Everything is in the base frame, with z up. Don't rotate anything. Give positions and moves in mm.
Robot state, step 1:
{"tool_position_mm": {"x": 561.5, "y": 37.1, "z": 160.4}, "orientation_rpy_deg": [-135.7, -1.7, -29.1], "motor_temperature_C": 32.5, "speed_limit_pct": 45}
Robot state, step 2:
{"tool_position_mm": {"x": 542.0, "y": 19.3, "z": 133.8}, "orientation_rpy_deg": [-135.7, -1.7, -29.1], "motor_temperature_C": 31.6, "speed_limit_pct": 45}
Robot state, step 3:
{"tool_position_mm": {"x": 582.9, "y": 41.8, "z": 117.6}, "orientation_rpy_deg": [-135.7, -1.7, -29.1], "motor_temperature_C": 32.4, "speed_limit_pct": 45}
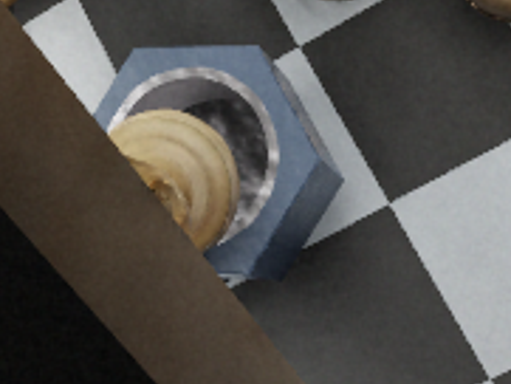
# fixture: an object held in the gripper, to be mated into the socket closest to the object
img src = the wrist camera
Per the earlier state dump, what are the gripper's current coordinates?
{"x": 582.9, "y": 41.8, "z": 117.6}
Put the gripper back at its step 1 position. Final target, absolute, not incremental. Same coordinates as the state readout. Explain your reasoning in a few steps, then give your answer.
Now at {"x": 582.9, "y": 41.8, "z": 117.6}
Move by {"x": -21.4, "y": -4.7, "z": 42.8}
x: 582.9 - 21.4 = 561.5
y: 41.8 - 4.7 = 37.1
z: 117.6 + 42.8 = 160.4
So: {"x": 561.5, "y": 37.1, "z": 160.4}
